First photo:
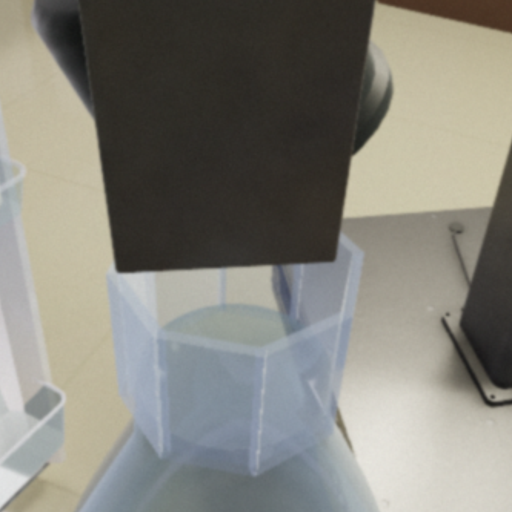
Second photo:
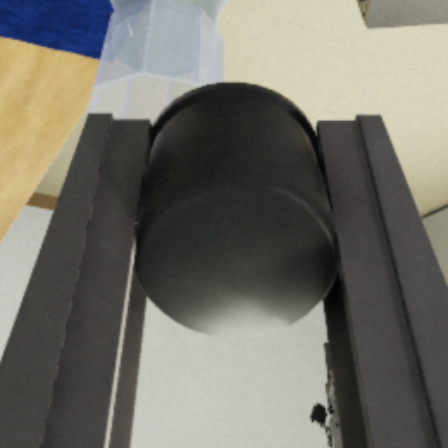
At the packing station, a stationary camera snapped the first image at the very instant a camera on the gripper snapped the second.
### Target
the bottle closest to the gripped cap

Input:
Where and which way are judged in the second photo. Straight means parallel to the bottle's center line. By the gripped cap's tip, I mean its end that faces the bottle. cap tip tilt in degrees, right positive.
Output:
2

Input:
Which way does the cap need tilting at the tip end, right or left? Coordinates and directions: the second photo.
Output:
Left

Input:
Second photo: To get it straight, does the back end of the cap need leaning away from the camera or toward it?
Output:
Away from the camera

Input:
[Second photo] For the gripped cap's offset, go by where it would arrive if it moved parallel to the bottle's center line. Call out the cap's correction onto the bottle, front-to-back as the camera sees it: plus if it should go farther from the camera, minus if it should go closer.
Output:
-1.7 mm

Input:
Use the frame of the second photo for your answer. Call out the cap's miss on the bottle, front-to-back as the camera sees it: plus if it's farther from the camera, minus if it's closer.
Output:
+1.7 mm

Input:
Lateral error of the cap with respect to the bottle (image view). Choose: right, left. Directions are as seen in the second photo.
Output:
Right

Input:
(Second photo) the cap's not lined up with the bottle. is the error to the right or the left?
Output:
to the right

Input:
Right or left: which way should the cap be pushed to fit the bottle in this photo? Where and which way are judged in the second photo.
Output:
It should be pushed to the left.
